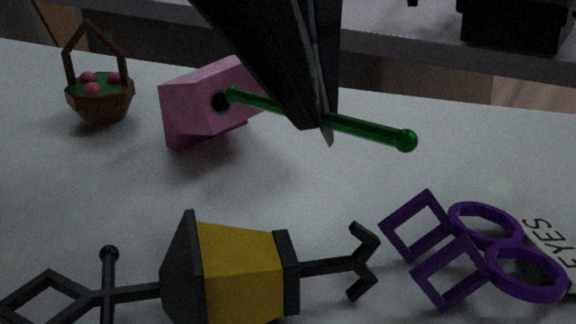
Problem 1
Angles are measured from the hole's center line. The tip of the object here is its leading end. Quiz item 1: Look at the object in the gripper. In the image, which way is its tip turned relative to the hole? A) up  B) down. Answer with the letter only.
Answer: A
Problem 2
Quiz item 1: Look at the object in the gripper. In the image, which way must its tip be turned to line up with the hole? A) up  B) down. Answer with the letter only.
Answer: B
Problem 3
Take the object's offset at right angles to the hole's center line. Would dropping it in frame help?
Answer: Yes
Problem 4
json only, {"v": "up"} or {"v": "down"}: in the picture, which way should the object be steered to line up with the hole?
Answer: {"v": "down"}
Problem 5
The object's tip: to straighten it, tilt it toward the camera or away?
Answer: Away, by 2.3°.
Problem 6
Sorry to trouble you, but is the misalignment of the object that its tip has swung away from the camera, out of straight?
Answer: No
